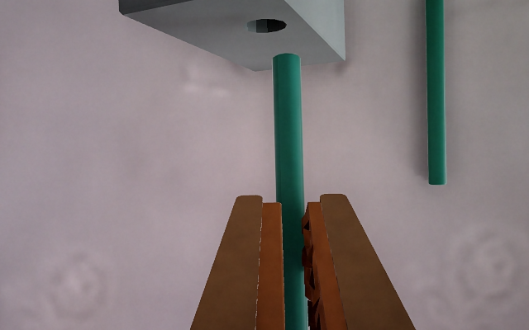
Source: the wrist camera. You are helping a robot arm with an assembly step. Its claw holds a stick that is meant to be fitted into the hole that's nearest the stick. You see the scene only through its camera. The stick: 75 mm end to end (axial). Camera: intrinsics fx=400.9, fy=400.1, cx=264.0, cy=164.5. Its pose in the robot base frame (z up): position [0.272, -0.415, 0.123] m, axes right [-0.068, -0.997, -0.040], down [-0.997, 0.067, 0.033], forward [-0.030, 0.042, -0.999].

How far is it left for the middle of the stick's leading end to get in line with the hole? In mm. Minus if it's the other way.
3.7

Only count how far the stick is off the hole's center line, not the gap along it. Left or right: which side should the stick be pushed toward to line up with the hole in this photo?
left

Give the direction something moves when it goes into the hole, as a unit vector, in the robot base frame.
[1.00, -0.03, 0.00]

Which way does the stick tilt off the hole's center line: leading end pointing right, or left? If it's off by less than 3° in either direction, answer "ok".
ok

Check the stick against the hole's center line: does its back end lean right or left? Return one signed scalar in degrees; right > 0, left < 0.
0

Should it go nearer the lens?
No

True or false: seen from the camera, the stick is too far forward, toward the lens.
True

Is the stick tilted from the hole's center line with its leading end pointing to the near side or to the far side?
Far side

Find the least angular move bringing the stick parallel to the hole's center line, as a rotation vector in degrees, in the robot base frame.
[0, -4, 0]

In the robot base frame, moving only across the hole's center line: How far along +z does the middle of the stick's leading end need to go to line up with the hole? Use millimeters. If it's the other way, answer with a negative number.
-7.9

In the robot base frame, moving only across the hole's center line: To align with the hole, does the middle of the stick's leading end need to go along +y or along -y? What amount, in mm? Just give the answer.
+y, 3.7 mm

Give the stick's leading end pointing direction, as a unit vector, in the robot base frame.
[1.00, -0.04, -0.06]
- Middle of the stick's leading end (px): [286, 56]
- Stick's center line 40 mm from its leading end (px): [292, 286]
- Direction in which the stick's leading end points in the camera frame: [-0.03, -1.00, 0.03]
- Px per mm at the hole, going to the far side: 1.6
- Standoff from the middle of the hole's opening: 7.9 mm
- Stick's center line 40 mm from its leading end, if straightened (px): [293, 281]
